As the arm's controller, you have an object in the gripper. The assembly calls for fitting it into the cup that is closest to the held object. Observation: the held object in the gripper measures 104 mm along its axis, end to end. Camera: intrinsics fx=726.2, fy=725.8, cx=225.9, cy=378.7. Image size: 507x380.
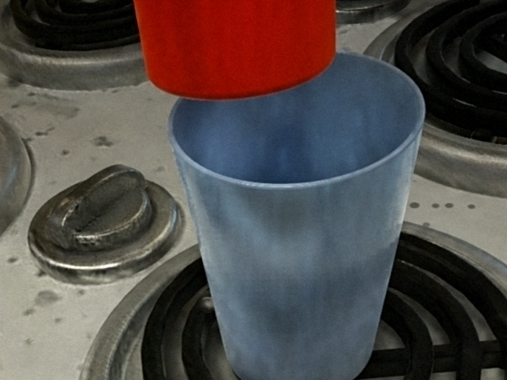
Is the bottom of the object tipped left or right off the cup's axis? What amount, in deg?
left, 1 deg
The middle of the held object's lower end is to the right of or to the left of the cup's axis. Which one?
left
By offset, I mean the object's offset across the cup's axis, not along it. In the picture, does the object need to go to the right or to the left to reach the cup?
It needs to go to the right.
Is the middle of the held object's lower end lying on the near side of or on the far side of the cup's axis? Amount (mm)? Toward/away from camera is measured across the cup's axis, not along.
near side, 1.8 mm
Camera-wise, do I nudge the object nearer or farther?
farther
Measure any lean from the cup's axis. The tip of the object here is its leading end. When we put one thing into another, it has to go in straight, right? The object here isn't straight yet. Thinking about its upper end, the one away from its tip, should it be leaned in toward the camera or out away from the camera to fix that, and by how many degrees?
In toward the camera, 9 degrees.
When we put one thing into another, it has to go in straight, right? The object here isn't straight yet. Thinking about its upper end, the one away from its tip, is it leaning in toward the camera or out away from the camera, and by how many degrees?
Out away from the camera, 9 degrees.
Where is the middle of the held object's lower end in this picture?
(241, 67)
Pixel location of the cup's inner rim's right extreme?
(419, 97)
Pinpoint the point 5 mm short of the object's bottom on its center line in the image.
(238, 37)
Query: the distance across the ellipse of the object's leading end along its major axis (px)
188 px
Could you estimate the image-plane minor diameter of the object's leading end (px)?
64 px
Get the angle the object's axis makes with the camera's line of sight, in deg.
72 deg
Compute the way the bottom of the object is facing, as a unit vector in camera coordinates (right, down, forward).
[0.11, 0.75, 0.66]
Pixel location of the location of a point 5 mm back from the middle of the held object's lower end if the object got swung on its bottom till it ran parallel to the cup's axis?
(238, 39)
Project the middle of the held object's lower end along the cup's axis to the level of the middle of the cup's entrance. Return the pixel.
(246, 121)
